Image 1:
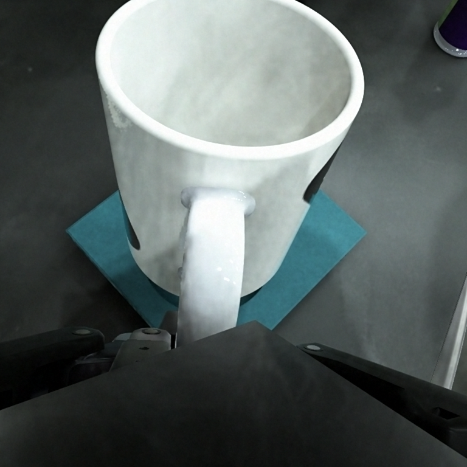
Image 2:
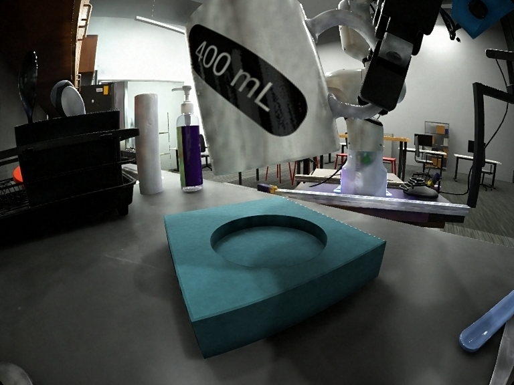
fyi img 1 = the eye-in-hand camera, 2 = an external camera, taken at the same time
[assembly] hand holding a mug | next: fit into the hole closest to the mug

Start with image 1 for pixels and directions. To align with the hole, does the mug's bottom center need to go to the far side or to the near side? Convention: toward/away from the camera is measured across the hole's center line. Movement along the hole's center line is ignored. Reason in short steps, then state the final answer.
Image 1: bottom at (209, 228), hole at (208, 247)
Image 2: bottom at (277, 161), hole at (268, 235)
Let g be the gap along the axis, d the offset away from image 1's camera, and s the offset to the right in image 1
s ≈ -0.6 mm
In image 1 it looks 10.3 mm out along the axis: 0.31 g + 0.95 d = 10.3
In image 2 it looks 47.5 mm out along the axis: 0.9 g + 0.14 d + 0.41 s = 47.5
Solving: g = 54.1 mm, d = -6.8 mm
Final answer: far side

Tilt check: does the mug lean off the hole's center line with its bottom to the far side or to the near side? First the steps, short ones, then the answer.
If it were straight, the mug would be seen about 21° from end-on
It's seen about 33° from end-on
Its back end leans 33 - 21 = 12° to the far side, so its bottom points to the near side
Final answer: near side

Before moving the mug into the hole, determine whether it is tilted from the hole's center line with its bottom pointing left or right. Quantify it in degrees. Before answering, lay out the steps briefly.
Bottom at (209, 228)
50 mm back along its center line: (217, 165)
If it were straight, that would be at (213, 185)
The difference has a component of 2.5 px right
At about 2.36 px/mm, that's 2.5 / 2.36 = 1.1 mm
Its back end leans asin(1.1 / 50) = 1° that way, so its bottom points left
Final answer: 1° left

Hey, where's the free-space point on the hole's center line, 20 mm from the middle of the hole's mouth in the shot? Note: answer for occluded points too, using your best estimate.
(209, 237)

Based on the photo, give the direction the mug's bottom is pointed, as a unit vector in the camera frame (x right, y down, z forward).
[-0.12, 0.53, 0.84]

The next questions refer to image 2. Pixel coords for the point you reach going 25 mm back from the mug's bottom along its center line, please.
(269, 124)

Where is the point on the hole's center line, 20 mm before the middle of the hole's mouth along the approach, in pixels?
(268, 209)

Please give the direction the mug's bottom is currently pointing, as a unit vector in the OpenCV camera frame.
[0.21, 0.97, 0.15]

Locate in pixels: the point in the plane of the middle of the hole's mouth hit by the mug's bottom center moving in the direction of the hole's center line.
(277, 236)

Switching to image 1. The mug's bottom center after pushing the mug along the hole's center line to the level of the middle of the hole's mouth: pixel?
(206, 258)

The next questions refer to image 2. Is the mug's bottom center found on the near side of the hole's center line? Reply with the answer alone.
yes

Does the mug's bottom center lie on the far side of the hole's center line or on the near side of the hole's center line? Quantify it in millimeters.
2.7 mm to the near side
